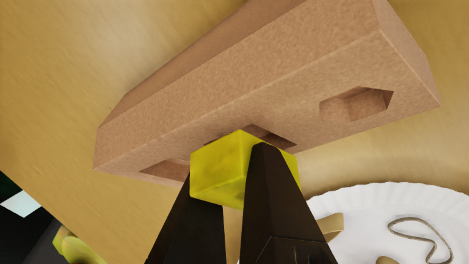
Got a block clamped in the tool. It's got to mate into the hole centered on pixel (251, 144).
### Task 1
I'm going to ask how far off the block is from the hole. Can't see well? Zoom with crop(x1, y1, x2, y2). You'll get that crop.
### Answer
crop(130, 0, 380, 250)
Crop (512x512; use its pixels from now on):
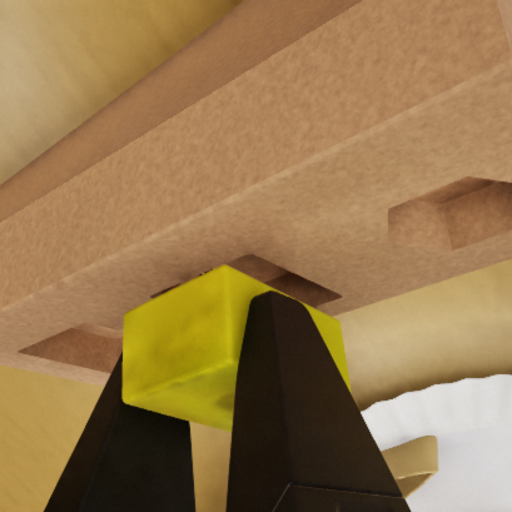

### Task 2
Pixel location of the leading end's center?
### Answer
(232, 314)

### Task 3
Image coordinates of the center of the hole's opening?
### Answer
(247, 296)

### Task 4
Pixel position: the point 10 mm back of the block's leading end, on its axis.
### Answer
(233, 365)

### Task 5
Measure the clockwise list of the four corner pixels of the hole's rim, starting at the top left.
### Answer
(146, 296), (250, 252), (345, 296), (246, 330)

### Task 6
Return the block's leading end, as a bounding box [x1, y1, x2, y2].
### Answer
[119, 260, 344, 356]

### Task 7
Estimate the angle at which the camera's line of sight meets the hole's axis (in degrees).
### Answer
68

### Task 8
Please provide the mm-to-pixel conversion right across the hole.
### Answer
4.6

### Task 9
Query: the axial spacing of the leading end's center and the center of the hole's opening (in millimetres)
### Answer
11.8

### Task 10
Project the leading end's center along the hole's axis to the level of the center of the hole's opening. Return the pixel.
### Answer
(229, 257)

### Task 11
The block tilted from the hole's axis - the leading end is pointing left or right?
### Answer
right

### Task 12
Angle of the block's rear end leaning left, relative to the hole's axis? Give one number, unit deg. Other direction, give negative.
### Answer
3

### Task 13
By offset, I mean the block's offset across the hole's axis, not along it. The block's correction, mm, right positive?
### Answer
3.3 mm

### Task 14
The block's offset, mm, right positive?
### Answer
-3.3 mm

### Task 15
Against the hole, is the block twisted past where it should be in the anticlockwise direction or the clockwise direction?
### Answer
anticlockwise

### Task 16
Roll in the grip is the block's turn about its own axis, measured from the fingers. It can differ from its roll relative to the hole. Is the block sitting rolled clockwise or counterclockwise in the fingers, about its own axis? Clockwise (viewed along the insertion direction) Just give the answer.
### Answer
counterclockwise

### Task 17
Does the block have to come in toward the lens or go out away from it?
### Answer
out

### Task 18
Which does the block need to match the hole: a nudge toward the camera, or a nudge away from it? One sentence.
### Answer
It needs a nudge away from the camera.

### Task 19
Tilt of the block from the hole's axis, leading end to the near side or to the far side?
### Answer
far side

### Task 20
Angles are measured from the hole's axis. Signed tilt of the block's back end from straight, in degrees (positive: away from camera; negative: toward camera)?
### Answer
-4°
